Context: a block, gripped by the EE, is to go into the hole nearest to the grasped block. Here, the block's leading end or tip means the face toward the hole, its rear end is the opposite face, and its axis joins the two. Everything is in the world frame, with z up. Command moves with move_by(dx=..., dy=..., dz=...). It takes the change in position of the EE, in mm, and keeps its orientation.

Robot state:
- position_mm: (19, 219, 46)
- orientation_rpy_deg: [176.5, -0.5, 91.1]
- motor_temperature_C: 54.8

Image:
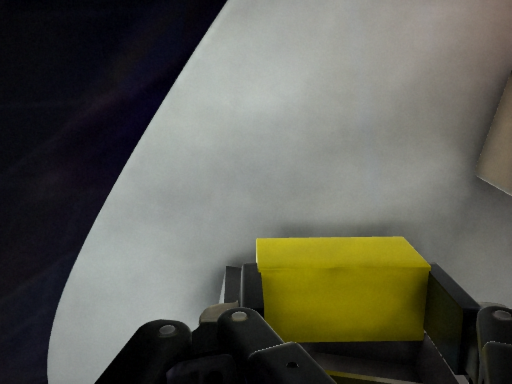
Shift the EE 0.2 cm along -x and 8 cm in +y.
move_by(dx=-2, dy=80, dz=0)
